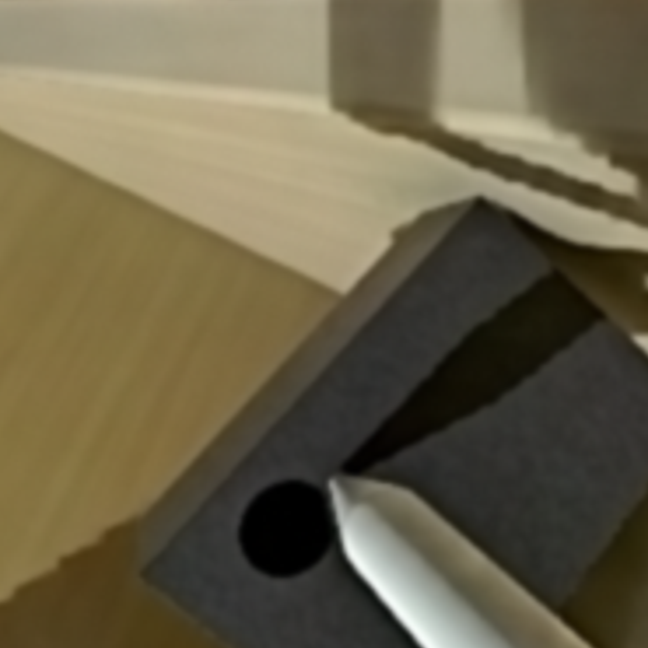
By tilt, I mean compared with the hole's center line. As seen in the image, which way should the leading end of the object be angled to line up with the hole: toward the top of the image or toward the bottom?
bottom

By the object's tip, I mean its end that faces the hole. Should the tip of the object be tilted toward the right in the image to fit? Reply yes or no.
yes

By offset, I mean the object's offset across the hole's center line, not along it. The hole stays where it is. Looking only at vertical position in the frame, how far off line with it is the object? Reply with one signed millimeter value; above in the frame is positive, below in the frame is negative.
+5 mm

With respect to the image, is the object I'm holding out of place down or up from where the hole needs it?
up

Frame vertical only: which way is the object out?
Toward the top

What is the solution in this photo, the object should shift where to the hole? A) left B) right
A

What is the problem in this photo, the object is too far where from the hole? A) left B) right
B
